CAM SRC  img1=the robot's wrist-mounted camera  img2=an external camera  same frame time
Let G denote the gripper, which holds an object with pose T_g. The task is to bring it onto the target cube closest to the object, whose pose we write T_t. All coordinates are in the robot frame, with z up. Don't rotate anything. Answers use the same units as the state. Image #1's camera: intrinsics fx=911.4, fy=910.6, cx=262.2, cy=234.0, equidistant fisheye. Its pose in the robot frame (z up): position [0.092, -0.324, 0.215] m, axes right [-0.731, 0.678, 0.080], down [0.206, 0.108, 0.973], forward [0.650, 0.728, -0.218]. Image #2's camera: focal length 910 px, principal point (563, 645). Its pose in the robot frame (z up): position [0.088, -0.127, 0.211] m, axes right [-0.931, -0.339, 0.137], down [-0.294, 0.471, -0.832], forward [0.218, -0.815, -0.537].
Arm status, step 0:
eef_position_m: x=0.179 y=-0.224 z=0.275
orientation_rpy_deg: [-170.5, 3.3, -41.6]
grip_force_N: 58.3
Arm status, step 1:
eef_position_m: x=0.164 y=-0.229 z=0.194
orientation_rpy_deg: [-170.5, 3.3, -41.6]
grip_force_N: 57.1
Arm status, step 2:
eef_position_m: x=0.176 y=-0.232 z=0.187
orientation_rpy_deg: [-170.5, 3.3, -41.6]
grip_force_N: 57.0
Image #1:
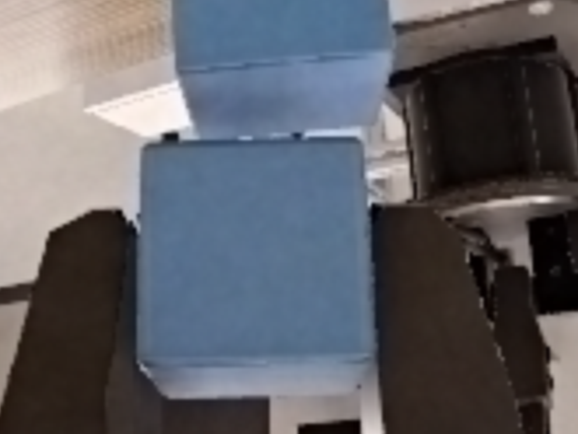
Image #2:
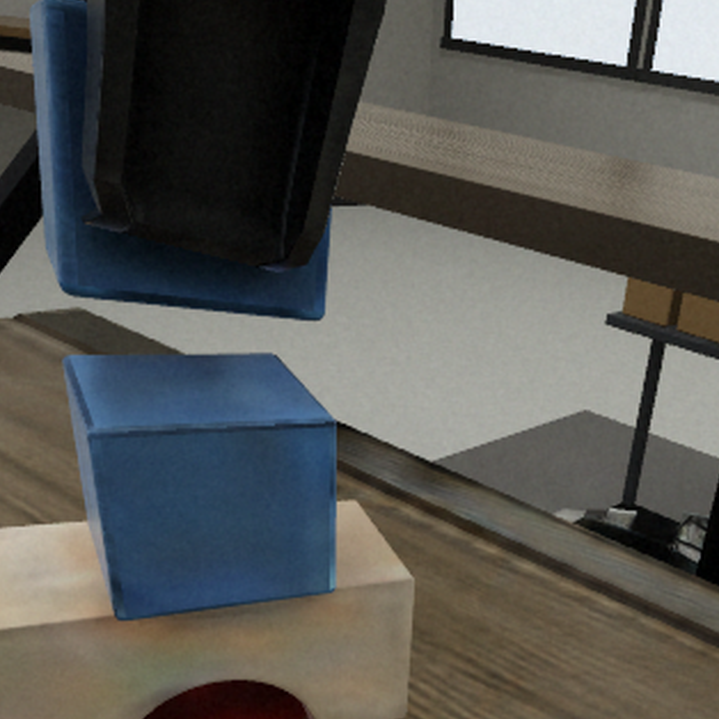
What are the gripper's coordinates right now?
x=0.176 y=-0.232 z=0.187
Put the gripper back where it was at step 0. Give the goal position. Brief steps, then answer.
Now at x=0.176 y=-0.232 z=0.187
Move by x=0.003 y=0.008 z=0.088
x: 0.176 + 0.003 = 0.179
y: -0.232 + 0.008 = -0.224
z: 0.187 + 0.088 = 0.275
=> x=0.179 y=-0.224 z=0.275
